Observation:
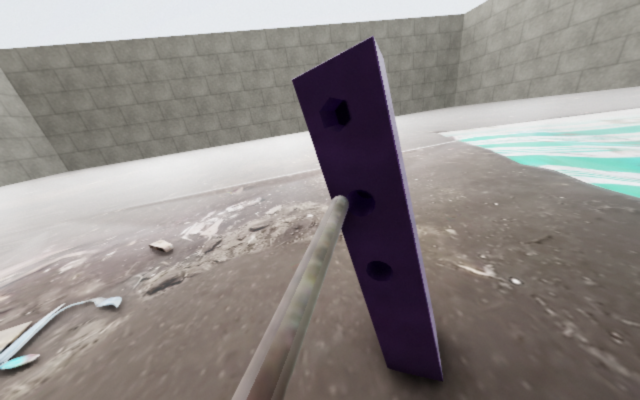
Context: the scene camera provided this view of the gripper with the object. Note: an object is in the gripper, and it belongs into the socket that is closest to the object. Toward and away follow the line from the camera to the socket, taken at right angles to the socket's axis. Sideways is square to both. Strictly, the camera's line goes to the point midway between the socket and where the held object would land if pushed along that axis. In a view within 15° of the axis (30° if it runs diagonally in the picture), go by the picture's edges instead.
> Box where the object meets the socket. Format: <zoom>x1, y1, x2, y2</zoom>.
<zoom>290, 130, 410, 250</zoom>
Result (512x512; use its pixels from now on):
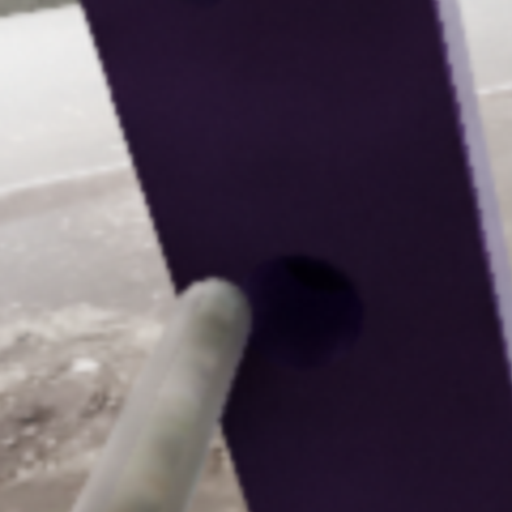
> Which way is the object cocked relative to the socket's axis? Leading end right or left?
Left
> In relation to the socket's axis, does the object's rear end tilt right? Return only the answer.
Yes
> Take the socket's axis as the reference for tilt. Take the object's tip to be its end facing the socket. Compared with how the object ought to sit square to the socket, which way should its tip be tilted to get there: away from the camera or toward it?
Away from the camera
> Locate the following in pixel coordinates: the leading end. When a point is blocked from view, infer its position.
(218, 303)
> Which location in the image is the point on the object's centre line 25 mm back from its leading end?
(152, 472)
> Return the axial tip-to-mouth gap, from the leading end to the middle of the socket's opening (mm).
2.3 mm
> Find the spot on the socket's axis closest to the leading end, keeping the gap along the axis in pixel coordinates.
(293, 324)
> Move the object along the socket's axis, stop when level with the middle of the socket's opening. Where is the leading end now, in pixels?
(224, 293)
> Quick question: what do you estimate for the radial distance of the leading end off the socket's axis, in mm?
7.6 mm
